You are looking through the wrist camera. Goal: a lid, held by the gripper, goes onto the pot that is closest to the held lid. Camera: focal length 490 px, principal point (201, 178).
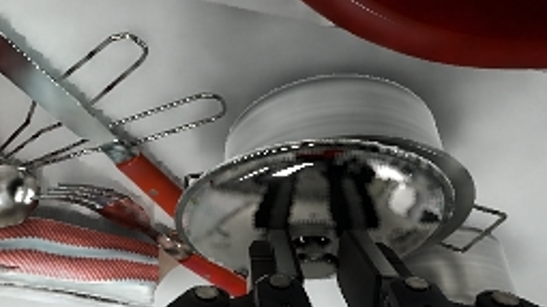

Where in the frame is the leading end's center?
(307, 219)

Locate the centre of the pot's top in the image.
(335, 220)

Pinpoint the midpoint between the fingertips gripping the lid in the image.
(311, 254)

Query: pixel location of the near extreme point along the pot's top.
(329, 142)

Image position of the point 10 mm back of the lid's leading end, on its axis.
(310, 245)

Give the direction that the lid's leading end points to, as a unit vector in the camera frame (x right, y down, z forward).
[0.03, -0.83, 0.56]

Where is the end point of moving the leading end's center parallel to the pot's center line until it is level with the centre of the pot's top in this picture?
(305, 197)

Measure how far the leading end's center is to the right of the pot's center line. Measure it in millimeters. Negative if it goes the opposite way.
-10.0

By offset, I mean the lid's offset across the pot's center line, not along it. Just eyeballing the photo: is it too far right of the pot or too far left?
It's too far left.

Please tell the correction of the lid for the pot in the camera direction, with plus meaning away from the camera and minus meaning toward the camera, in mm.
+19.1 mm

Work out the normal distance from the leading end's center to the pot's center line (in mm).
21.6 mm
